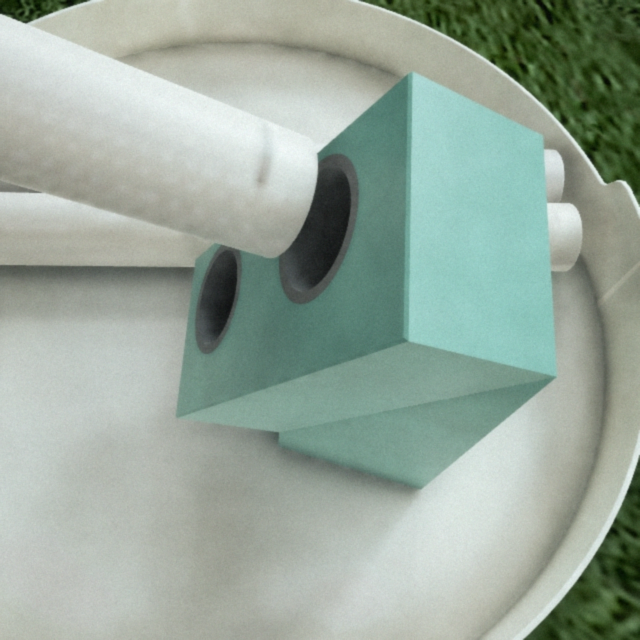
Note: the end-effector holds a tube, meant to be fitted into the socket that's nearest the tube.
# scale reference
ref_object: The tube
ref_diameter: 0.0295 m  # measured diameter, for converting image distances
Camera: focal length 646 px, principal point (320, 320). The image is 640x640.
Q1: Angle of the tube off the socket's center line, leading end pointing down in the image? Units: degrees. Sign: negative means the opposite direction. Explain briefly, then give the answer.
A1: Leading end at (286, 198)
50 mm back along its center line: (66, 122)
If it were straight, that would be at (66, 124)
The difference has a component of 1.7 px up in the image
At about 5.09 px/mm, that's 1.7 / 5.09 = 0.3 mm
Its rear end leans asin(0.3 / 50) = 0° that way
=> 0
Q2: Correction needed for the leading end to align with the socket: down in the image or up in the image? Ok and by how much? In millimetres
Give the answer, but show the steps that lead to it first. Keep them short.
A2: Leading end at (286, 198), socket at (315, 229)
Gap along the axis ≈ 7.0 mm
Pushed straight in, it lands at (312, 206)
Its miss has a component of 20.3 px up in the image
Scale that way ≈ 4.24 px/mm
Offset = 20.3 / 4.24 = 4.8 mm
=> Down, 4.8 mm
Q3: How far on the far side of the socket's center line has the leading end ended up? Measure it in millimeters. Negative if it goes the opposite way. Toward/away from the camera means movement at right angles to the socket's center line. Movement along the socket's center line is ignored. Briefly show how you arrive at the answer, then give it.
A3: Leading end at (286, 198), socket at (315, 229)
Gap along the axis ≈ 7.0 mm
Pushed straight in, it lands at (312, 206)
Its miss has a component of 9.6 px away from the camera
Scale that way ≈ 1.81 px/mm
Offset = 9.6 / 1.81 = 5.3 mm
=> 5.3
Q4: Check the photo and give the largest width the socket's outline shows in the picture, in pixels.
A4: 130 px
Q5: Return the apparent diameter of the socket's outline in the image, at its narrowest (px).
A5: 56 px
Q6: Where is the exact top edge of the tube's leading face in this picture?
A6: (306, 136)
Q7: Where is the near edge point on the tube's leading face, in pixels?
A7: (311, 205)
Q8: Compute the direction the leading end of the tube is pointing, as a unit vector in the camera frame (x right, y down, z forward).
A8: [0.86, 0.21, 0.47]
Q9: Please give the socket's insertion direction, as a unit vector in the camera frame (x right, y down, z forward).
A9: [0.85, 0.21, 0.48]
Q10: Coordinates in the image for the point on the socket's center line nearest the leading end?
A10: (289, 220)
